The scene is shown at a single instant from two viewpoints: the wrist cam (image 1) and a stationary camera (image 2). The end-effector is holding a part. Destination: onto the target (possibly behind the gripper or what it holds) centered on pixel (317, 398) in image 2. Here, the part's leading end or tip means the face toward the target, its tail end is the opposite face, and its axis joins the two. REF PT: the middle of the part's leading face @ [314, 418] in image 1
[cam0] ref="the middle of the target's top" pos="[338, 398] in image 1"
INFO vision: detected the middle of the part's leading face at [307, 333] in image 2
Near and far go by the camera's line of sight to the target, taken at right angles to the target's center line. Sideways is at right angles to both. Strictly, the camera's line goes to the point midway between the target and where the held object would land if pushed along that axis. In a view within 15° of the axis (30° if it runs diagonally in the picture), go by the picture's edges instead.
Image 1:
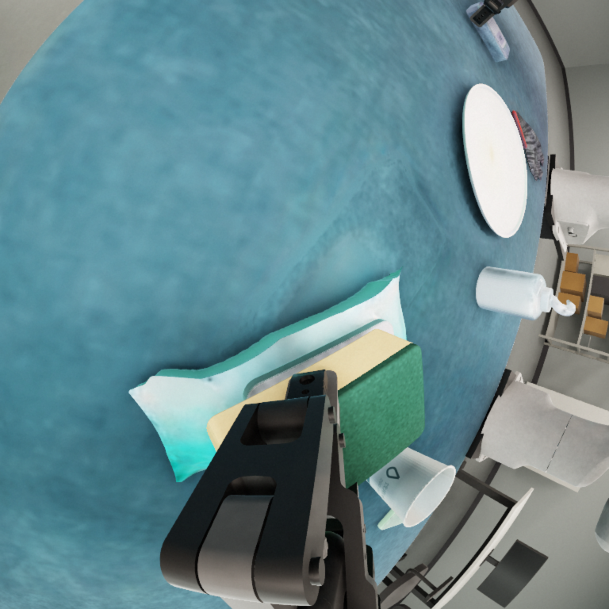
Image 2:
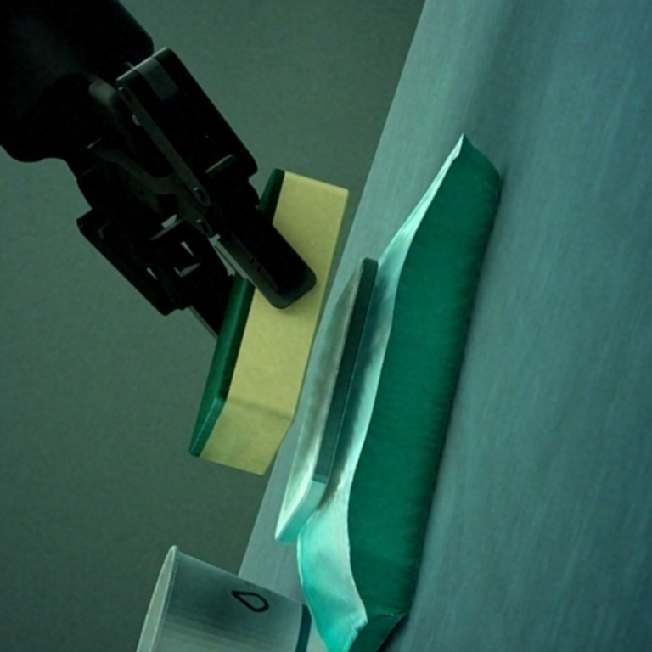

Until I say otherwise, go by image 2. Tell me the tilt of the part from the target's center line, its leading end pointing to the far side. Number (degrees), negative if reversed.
0
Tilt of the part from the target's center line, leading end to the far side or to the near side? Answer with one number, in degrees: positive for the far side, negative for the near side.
0
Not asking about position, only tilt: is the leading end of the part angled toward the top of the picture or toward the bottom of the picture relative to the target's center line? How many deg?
0°
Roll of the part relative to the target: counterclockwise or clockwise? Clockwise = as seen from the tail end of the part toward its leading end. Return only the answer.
counterclockwise
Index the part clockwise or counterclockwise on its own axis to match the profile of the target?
clockwise
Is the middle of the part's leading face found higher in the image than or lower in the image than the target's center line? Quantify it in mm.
higher, 24 mm
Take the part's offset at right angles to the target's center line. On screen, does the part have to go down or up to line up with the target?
Down
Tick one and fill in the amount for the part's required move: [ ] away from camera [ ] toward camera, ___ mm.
Toward camera, 3 mm
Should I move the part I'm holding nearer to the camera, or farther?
I should move it nearer.
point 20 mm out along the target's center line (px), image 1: [359, 413]
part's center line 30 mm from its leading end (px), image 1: [348, 447]
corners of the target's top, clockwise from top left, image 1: [242, 392], [394, 314], [401, 399], [279, 477]
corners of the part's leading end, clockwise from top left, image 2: [353, 183], [294, 423], [261, 480], [318, 252]
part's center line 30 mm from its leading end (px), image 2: [235, 311]
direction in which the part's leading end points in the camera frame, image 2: [0.95, 0.28, 0.11]
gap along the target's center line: 11 mm
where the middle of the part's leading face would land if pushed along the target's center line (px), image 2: [333, 341]
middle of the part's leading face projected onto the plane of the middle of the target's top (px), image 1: [304, 409]
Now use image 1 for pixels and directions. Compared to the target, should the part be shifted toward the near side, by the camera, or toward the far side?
Toward the far side, 16 mm.
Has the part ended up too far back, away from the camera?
No
